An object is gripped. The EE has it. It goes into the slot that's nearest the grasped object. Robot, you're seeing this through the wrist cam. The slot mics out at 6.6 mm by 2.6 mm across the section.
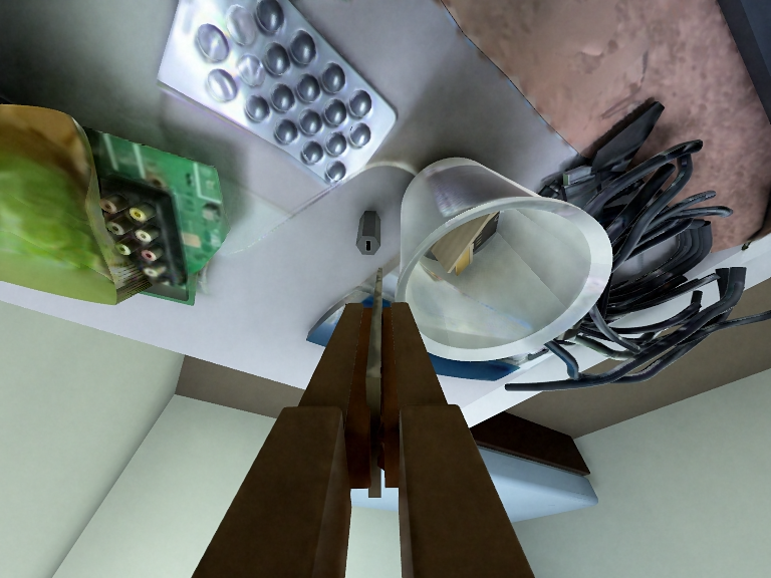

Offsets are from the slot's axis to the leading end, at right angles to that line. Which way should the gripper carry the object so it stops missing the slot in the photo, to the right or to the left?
It should carry it to the left.
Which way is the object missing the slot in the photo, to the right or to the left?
It's missing it to the right.
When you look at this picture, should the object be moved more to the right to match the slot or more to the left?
left
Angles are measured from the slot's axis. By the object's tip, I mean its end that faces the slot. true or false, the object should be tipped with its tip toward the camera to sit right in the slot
true
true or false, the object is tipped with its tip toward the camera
false
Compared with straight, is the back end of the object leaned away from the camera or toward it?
Toward the camera
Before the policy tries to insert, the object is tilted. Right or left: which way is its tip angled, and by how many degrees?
Right, 2 degrees
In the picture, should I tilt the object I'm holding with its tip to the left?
Yes
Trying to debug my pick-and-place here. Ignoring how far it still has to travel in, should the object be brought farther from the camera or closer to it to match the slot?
Closer
